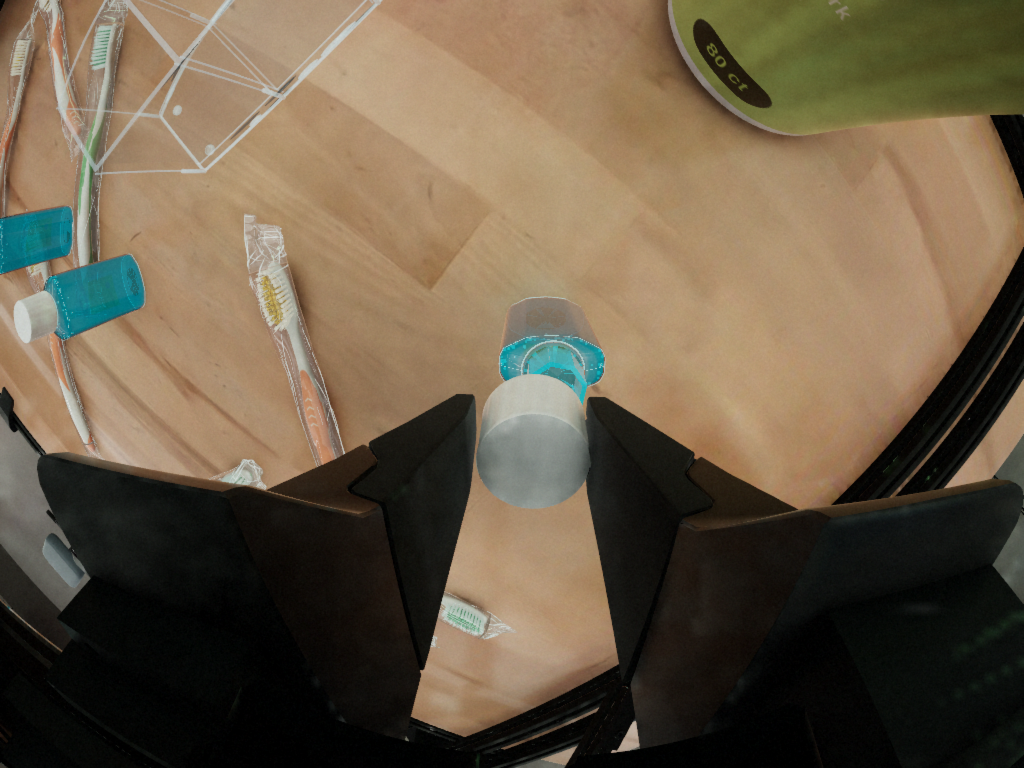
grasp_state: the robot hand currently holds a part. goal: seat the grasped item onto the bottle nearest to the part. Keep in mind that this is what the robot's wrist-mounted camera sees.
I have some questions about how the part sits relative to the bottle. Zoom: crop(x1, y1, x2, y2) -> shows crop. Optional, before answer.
crop(460, 300, 660, 500)
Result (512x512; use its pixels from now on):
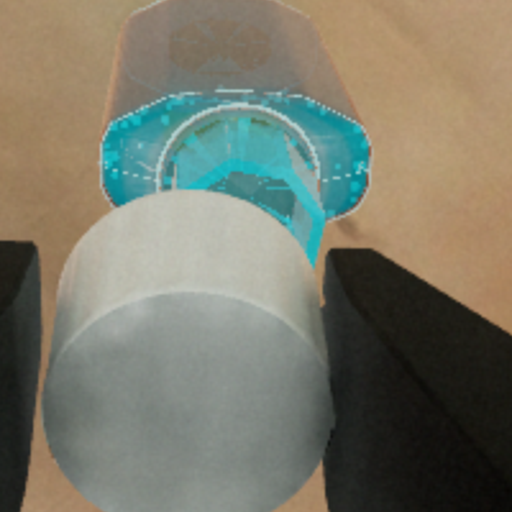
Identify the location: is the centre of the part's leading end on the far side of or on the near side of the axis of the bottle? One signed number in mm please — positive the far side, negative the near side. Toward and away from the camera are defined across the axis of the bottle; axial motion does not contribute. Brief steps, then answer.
Leading end at (187,309), bottle at (246,233)
Gap along the axis ≈ 27.2 mm
Pushed straight on, it lands at (186,196)
Its miss has a component of 41.7 px to the near side
Scale that way ≈ 8.37 px/mm
Offset = 41.7 / 8.37 = 5.0 mm
=> -5.0
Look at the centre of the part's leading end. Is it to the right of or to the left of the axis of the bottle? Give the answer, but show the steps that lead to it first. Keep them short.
Leading end at (187,309), bottle at (246,233)
Gap along the axis ≈ 27.2 mm
Pushed straight on, it lands at (186,196)
Its miss has a component of 56.9 px left
Scale that way ≈ 9.05 px/mm
Offset = 56.9 / 9.05 = 6.3 mm
=> left
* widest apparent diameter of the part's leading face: 262 px
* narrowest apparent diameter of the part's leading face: 232 px
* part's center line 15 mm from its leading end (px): (188,399)
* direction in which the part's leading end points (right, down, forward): [0.04, -0.38, 0.92]
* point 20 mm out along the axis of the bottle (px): (257,316)
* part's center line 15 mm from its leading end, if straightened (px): (189,399)
